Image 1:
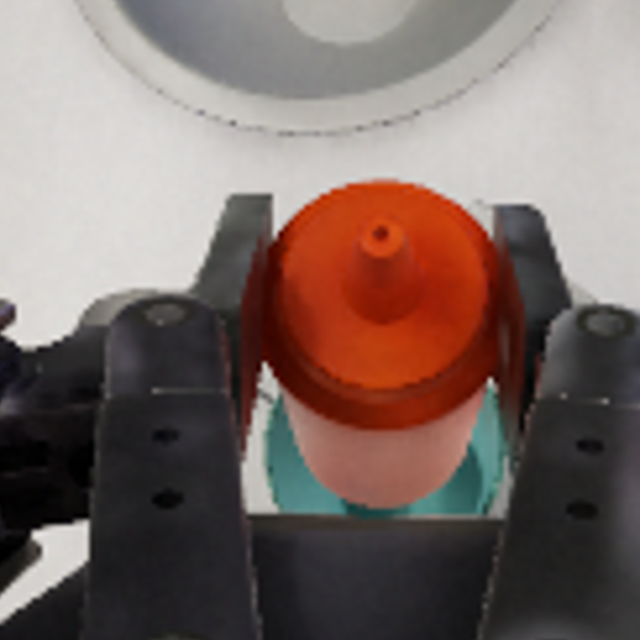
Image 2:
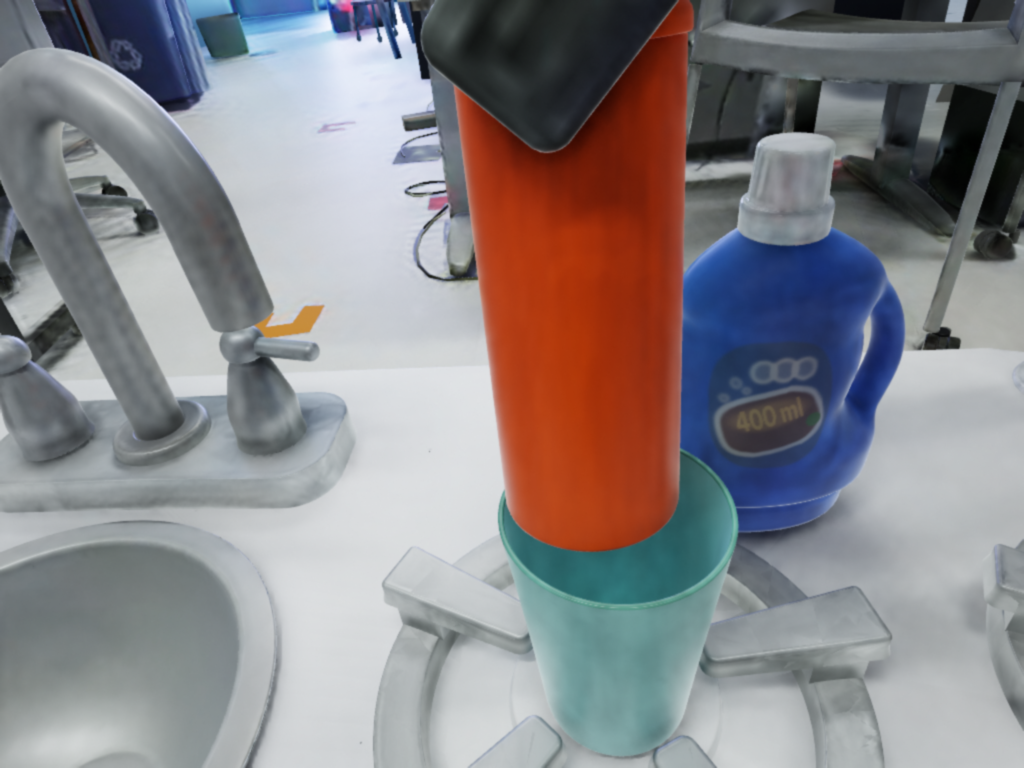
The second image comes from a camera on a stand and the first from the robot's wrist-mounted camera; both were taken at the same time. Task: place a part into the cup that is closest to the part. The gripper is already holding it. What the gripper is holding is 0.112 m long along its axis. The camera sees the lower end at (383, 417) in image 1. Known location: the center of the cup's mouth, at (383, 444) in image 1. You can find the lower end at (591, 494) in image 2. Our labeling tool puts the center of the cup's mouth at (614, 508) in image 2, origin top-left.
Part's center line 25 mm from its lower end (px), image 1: (383, 391)
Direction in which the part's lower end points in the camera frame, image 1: [-0.01, 0.37, 0.93]
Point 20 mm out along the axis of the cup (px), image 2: (614, 433)
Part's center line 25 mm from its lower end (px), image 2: (585, 389)
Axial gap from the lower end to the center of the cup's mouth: 3 mm
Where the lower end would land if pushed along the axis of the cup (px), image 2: (591, 506)
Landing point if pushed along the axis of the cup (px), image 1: (384, 420)
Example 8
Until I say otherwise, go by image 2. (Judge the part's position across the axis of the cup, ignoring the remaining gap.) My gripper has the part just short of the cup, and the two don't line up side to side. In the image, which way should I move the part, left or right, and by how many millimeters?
Right, 5 mm
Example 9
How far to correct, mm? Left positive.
-5 mm
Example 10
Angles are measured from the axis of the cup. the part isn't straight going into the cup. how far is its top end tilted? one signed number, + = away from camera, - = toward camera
+6°
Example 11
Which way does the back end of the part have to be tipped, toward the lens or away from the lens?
Toward the lens
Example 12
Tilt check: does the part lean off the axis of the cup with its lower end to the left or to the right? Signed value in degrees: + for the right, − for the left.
1
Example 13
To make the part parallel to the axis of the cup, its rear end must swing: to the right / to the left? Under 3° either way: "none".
none
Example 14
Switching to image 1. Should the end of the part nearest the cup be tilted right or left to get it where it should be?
right
